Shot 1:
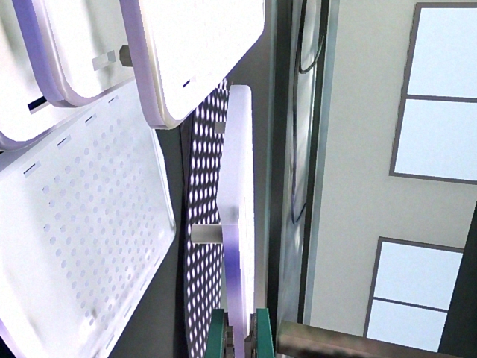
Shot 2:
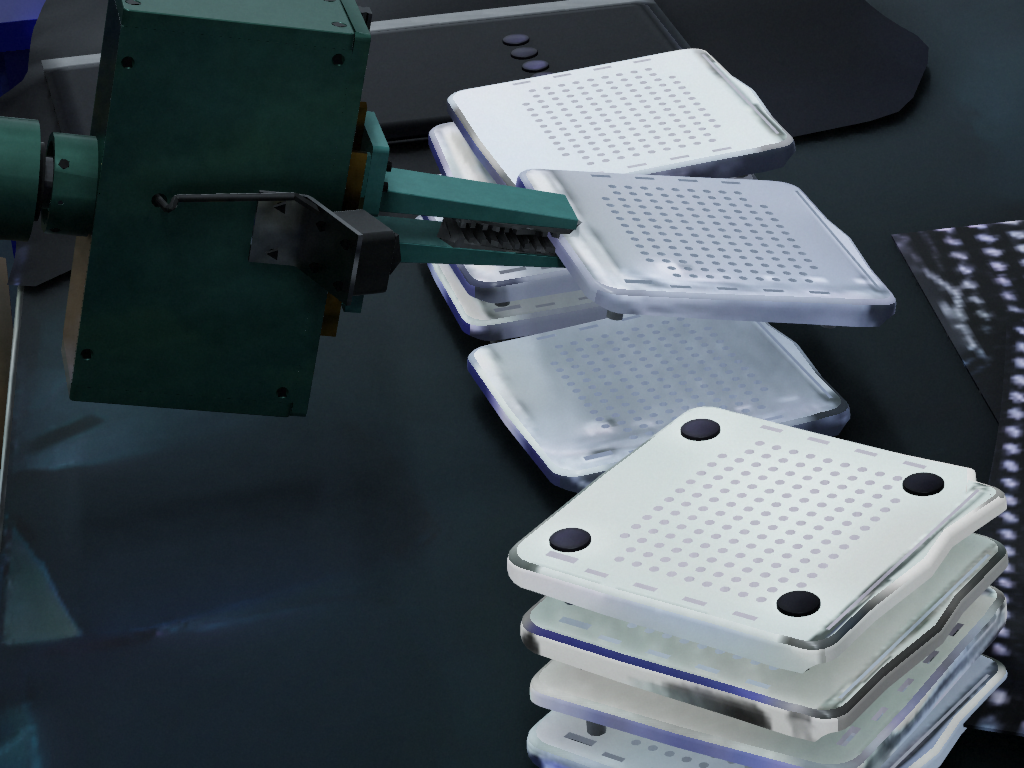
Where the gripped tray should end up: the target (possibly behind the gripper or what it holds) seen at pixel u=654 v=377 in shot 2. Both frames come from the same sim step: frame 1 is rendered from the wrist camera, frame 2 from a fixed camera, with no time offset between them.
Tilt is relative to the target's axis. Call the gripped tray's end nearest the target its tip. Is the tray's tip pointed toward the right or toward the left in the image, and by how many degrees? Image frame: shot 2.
Toward the left, 13.5°
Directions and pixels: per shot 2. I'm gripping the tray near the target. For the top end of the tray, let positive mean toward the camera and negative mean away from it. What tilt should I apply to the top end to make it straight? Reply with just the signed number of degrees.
3.3
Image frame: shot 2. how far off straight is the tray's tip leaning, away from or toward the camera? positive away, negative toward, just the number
-3.3°
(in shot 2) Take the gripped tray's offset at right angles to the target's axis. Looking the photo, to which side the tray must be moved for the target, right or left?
Left
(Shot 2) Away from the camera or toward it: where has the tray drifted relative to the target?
Toward it
